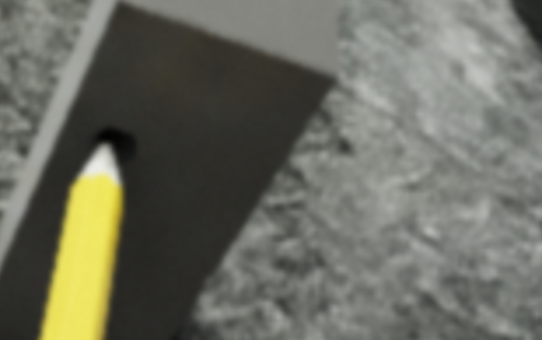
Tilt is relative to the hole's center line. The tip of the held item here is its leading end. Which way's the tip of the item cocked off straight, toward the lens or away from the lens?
Away
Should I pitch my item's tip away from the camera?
No.
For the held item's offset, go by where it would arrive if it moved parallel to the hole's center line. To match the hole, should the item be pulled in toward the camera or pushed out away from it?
Pushed out
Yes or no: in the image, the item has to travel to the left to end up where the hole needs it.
No
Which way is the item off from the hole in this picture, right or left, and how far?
Left, 1.2 mm
